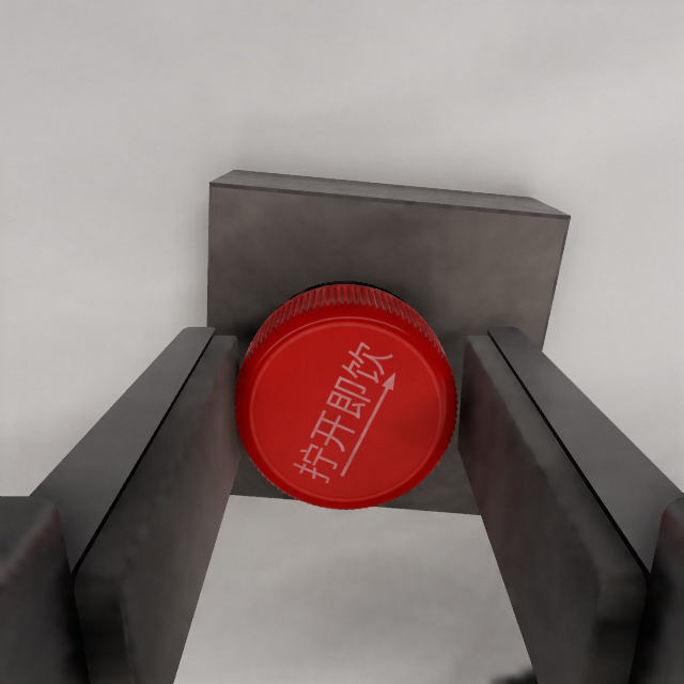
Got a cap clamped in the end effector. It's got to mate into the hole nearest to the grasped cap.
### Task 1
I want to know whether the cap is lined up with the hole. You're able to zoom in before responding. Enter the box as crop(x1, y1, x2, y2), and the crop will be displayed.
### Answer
crop(150, 190, 530, 570)
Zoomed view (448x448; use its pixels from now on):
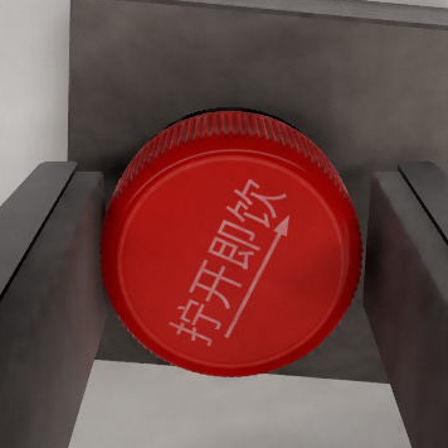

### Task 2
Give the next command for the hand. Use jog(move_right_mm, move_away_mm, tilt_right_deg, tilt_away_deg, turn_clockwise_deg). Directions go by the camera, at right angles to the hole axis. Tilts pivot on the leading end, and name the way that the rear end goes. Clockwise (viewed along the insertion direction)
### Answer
jog(-0.1, 4.2, -1, 4, 0)

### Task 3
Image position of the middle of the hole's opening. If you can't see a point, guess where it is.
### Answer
(229, 212)

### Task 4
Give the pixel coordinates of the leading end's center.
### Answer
(230, 227)

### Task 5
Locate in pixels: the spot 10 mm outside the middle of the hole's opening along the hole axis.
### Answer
(229, 241)

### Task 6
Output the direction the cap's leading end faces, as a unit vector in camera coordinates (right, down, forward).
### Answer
[-0.01, -0.28, 0.96]

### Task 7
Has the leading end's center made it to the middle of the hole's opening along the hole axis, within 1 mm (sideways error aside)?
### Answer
No

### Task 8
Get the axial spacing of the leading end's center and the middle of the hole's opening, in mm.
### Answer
15 mm

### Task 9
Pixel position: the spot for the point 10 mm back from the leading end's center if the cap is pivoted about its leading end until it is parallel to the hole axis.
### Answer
(229, 263)

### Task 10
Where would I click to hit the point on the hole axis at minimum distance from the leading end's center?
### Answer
(229, 257)

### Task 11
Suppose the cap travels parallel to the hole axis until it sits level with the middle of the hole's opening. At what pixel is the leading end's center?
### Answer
(230, 186)

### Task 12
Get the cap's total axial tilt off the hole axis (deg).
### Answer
4°
